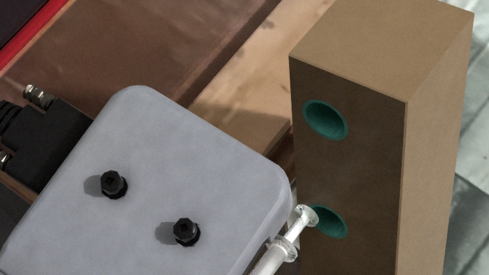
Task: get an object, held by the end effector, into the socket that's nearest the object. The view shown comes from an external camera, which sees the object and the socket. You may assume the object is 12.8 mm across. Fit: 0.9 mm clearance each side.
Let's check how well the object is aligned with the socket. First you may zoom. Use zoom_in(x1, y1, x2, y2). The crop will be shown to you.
zoom_in(230, 135, 370, 275)
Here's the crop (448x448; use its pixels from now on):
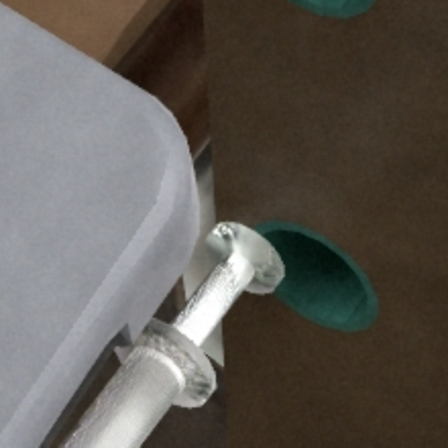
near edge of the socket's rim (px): (333, 250)
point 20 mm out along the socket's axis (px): (220, 399)
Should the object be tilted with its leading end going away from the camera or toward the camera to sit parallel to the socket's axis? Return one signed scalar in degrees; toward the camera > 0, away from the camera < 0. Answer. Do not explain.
1
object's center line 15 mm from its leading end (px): (178, 343)
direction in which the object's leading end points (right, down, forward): [0.56, -0.64, 0.53]
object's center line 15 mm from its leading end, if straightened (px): (178, 344)
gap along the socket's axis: 1.5 mm
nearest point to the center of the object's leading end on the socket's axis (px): (305, 285)
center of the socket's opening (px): (312, 276)
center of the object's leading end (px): (247, 253)
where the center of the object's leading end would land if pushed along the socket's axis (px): (254, 244)
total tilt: 1°
